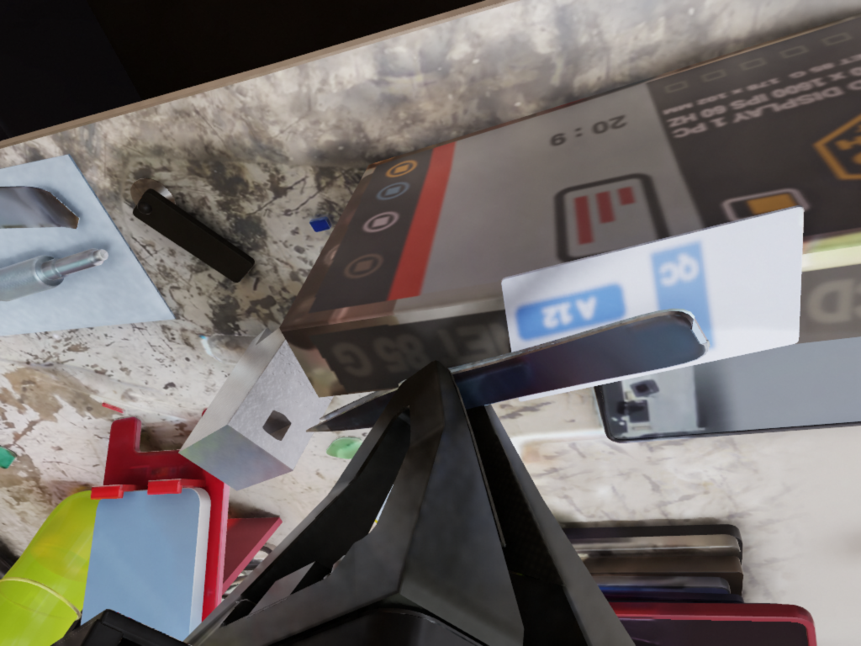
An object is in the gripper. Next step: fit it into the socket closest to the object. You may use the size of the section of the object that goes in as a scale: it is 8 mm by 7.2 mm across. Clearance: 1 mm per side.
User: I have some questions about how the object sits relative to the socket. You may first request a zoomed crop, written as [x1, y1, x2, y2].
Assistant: [240, 360, 370, 490]
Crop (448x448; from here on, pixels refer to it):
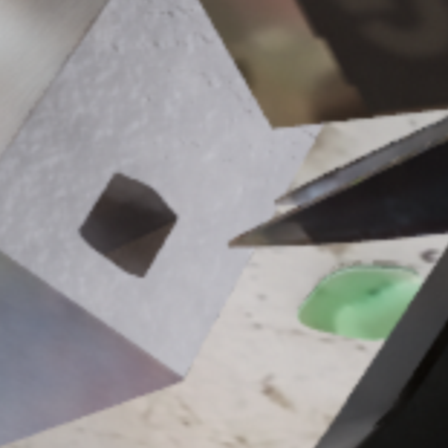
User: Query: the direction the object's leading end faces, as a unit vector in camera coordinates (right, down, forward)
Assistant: [-0.59, 0.25, 0.77]
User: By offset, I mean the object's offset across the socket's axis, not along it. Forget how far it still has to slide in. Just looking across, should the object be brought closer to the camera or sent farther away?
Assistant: closer
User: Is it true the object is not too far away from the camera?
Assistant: No
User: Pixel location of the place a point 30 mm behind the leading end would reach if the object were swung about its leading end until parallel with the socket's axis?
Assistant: [408, 153]
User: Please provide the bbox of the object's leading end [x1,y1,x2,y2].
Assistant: [225, 197, 281, 248]
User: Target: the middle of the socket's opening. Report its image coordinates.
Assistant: [130, 223]
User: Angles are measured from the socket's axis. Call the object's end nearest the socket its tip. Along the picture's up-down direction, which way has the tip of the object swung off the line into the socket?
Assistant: Upward
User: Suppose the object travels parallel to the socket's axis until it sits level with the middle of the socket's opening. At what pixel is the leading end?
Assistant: [175, 258]
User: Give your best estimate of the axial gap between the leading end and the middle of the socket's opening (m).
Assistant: 0.0178 m
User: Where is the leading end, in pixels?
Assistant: [253, 222]
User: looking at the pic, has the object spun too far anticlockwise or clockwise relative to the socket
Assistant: clockwise
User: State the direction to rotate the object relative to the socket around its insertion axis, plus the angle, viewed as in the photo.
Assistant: counterclockwise, 16°
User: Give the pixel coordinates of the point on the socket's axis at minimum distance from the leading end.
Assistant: [206, 185]
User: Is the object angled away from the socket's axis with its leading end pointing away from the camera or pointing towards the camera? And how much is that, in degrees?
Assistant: Away, 7°
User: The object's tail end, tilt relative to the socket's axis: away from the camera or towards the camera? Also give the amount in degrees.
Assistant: Towards, 7°
